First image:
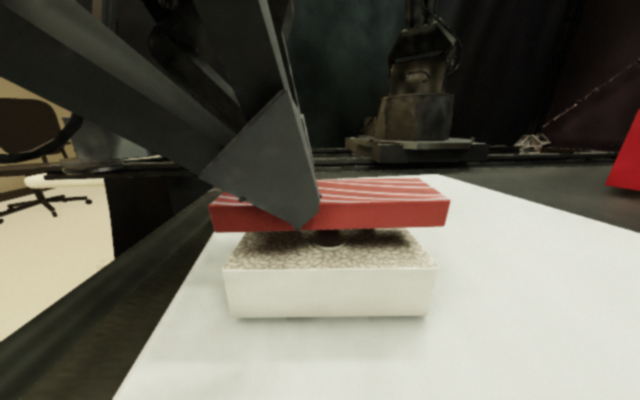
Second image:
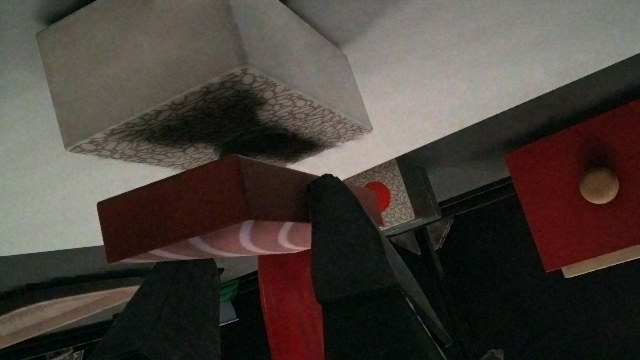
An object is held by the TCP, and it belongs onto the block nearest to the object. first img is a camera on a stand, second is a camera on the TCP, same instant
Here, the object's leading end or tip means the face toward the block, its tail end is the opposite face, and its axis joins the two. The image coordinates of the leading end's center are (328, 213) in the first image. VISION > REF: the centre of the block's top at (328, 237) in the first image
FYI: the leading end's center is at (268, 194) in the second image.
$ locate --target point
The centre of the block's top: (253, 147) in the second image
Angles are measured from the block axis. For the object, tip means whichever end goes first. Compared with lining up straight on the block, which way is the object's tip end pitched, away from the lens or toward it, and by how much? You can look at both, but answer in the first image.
Away from the lens, 3.8°
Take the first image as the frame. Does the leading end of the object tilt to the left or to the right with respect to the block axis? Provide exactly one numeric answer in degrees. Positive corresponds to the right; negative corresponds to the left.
0.7
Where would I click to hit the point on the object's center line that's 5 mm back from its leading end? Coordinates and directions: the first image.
(328, 201)
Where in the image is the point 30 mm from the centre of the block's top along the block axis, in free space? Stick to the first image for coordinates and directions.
(329, 160)
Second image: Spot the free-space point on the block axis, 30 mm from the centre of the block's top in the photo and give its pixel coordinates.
(299, 290)
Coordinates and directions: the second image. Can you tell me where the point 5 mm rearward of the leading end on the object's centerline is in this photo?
(274, 218)
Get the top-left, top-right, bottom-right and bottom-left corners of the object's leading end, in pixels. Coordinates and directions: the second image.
(90, 203), (234, 152), (375, 189), (286, 217)
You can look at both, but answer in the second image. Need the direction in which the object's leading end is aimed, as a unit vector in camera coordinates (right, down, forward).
[-0.25, -0.95, 0.17]
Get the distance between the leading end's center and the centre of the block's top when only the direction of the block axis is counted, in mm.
10.3
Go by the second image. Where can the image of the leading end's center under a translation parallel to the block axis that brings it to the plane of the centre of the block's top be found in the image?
(253, 147)
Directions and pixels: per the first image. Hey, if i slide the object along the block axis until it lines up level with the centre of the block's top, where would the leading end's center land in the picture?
(328, 237)
